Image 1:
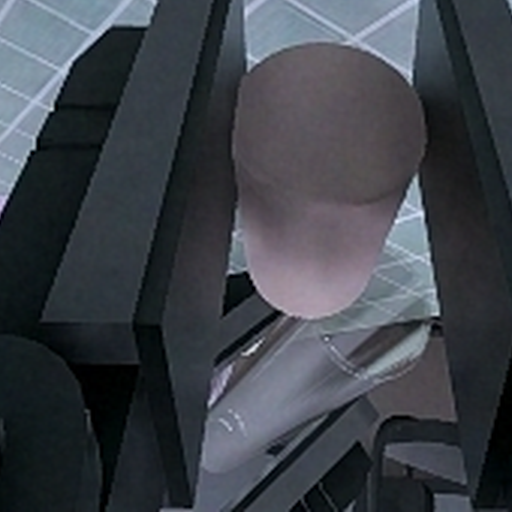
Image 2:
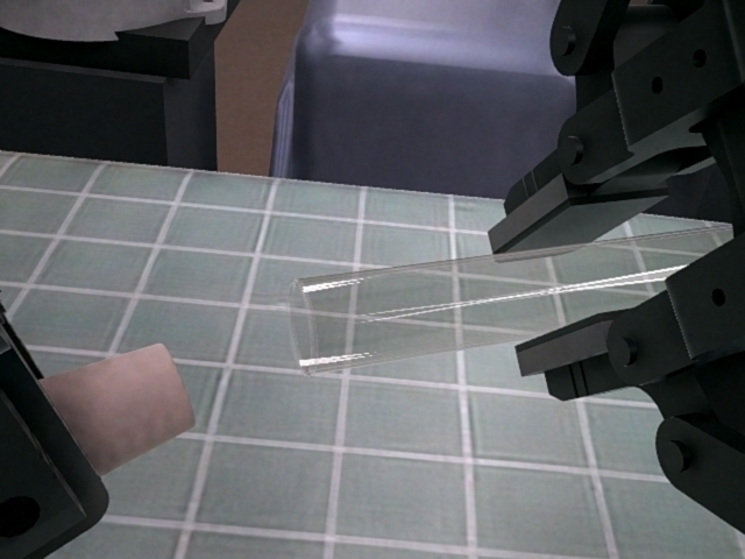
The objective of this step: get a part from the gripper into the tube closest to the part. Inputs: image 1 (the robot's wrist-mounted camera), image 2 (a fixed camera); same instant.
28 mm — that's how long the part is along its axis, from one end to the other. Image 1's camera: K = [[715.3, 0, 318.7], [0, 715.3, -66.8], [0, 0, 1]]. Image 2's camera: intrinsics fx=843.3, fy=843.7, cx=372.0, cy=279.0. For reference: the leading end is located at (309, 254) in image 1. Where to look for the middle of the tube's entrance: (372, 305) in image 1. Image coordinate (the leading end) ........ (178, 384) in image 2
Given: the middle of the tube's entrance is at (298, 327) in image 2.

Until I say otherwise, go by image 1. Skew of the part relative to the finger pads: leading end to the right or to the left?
Left
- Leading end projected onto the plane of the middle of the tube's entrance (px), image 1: (273, 305)

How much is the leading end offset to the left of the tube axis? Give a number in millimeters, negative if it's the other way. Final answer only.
+15
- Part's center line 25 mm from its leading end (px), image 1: (326, 129)

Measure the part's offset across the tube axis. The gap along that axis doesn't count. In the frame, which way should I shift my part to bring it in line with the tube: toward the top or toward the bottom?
top

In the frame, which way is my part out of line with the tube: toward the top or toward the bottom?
bottom
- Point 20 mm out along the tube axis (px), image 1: (415, 267)
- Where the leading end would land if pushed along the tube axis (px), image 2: (320, 361)
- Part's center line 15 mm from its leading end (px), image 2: (92, 420)

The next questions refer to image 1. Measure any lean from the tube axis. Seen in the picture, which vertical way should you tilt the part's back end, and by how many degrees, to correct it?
Down, 11°

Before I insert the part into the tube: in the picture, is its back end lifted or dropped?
Lifted

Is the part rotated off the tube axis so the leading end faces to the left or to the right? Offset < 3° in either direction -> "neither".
Right

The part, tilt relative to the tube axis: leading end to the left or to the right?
Right
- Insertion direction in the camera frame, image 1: [-0.22, 0.63, 0.74]

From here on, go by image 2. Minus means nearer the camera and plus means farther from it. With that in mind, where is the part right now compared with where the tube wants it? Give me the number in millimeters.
-14 mm

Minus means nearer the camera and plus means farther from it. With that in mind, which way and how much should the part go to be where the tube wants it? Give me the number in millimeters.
+14 mm
